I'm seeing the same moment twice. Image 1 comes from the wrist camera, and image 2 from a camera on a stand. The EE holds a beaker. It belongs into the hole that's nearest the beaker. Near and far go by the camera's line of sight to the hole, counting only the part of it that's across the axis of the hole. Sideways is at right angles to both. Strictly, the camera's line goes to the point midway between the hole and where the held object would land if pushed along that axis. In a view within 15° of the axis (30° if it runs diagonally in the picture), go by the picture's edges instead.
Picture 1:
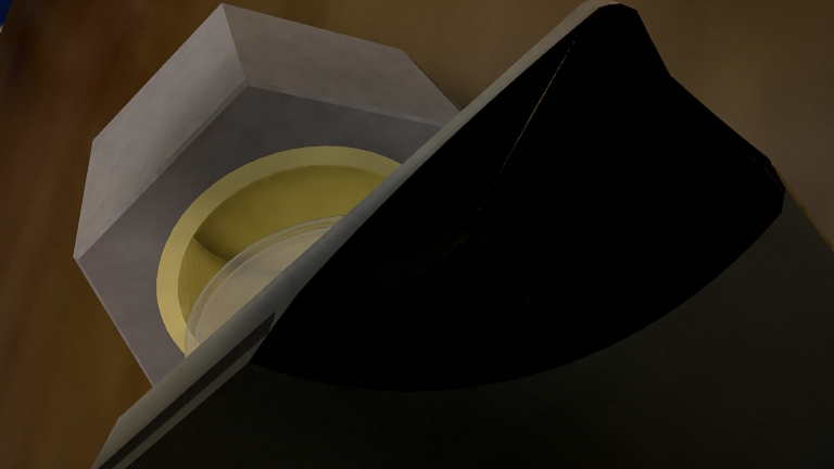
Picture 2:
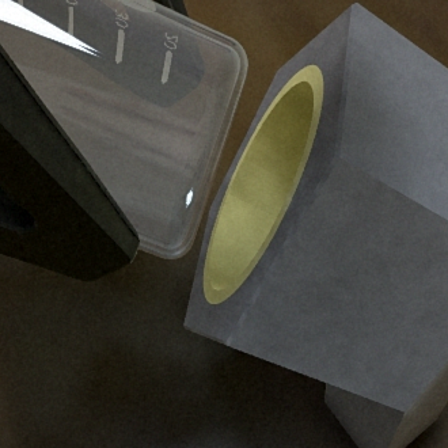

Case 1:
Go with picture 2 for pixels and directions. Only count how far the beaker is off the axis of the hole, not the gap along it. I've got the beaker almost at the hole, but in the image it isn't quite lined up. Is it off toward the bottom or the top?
top
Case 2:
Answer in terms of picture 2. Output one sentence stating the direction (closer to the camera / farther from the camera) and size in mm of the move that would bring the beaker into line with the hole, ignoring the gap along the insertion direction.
Move it 2.5 mm farther from the camera.
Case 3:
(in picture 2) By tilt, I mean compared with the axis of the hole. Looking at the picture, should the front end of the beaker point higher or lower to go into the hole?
lower
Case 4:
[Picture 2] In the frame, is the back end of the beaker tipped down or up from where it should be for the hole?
down
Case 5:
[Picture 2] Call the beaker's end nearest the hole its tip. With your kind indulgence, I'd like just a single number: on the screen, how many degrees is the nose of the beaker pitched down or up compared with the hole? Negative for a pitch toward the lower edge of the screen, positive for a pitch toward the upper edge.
+5°
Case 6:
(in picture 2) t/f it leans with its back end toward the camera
false
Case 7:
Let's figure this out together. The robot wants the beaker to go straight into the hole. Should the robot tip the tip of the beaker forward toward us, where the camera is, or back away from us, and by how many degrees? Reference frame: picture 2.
Back away from us, 11 degrees.
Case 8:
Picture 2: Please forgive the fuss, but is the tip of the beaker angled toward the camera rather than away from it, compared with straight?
Yes
